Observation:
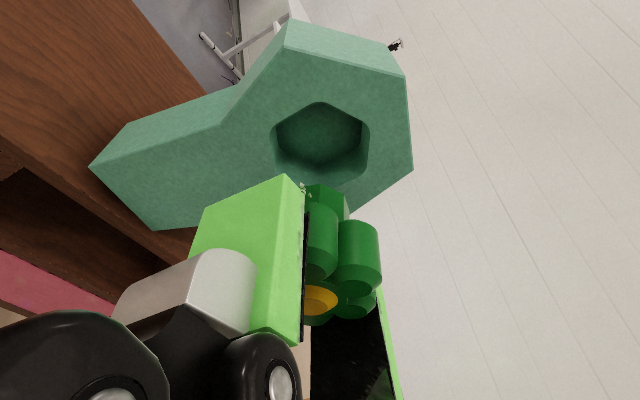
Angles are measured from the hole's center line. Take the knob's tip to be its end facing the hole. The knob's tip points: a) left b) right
b
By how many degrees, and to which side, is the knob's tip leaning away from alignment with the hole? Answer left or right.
5 degrees, right
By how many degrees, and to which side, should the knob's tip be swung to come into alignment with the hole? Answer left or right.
5 degrees, left
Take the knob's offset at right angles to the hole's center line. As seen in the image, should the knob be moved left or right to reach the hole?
Right
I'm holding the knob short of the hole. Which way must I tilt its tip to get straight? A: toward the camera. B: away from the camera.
B
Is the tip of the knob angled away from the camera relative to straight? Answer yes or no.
no
